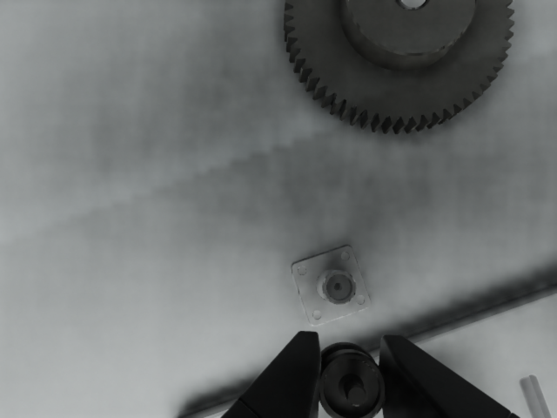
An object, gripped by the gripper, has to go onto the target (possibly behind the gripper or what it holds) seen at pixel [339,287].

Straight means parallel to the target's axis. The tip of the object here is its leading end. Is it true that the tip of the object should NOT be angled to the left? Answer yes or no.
no
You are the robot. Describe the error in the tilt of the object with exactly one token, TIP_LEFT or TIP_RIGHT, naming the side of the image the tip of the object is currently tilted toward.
TIP_RIGHT
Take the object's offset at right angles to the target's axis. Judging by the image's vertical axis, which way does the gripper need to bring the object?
Up
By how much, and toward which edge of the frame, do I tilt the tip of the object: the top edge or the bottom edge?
2.5° toward the top edge
